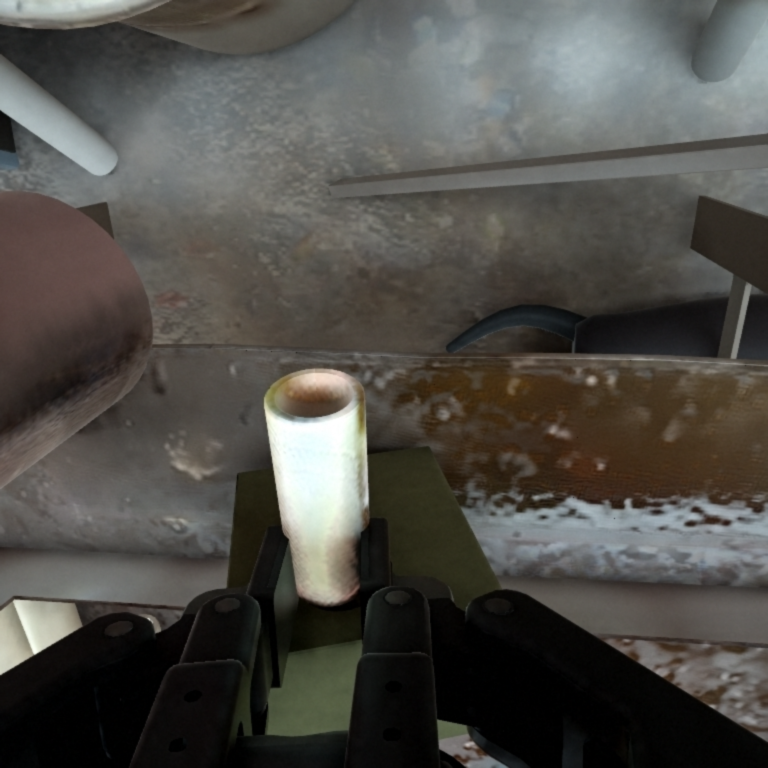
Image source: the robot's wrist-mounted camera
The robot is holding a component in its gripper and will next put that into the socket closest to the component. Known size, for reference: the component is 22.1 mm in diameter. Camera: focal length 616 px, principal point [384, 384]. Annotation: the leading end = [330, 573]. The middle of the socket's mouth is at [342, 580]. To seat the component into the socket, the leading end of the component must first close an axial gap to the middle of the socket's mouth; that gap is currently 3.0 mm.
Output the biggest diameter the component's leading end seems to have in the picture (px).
81
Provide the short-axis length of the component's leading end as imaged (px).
65
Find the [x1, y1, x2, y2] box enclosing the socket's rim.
[299, 552, 385, 611]
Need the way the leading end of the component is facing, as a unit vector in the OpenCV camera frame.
[0.01, 0.83, 0.55]
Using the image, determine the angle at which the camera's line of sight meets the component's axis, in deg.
39.6
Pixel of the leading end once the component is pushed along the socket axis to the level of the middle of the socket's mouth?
[331, 582]
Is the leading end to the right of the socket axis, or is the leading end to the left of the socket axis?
Left
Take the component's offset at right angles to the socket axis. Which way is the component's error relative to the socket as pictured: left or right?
Left
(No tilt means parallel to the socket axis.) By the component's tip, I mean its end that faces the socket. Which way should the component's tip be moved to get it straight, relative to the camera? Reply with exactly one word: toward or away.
toward
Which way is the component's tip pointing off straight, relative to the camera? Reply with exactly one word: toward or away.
away
